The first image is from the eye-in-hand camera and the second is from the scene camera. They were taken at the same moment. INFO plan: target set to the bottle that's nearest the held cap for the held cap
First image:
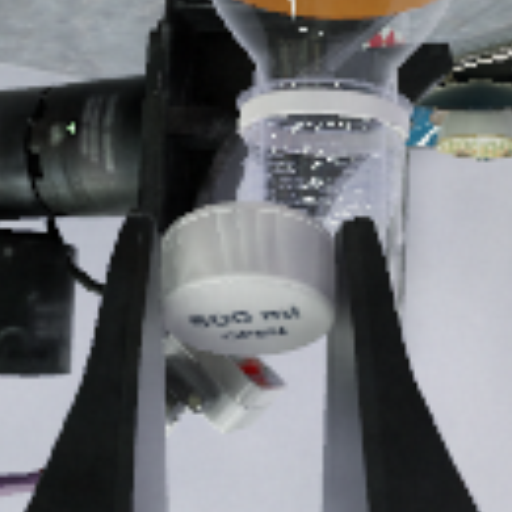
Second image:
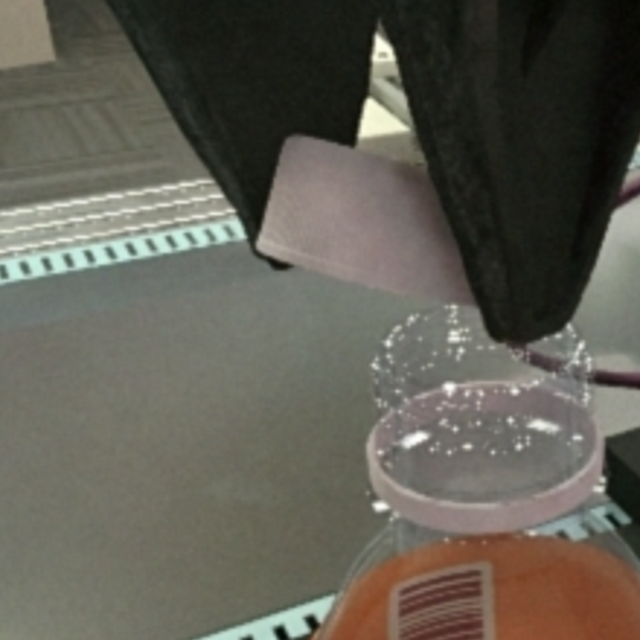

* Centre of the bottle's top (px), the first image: (321, 213)
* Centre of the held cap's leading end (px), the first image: (248, 251)
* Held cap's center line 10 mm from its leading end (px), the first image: (247, 302)
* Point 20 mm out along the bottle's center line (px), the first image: (316, 329)
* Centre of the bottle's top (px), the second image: (481, 345)
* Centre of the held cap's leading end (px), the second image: (384, 278)
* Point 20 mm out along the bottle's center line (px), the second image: (474, 189)
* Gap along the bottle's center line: 7 mm
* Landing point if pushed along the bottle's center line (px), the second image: (389, 330)
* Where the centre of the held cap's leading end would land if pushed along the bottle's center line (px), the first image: (250, 211)
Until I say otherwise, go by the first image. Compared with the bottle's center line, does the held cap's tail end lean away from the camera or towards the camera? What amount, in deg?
Towards, 26 degrees
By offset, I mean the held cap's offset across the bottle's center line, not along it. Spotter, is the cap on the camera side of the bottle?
No
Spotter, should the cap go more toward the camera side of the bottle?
Yes
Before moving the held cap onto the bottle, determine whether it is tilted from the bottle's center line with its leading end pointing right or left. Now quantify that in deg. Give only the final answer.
Left, 3 degrees
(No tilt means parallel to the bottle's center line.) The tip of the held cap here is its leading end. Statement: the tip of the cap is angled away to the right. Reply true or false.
false
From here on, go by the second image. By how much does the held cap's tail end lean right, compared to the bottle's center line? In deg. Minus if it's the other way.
17
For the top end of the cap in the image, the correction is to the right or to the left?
left
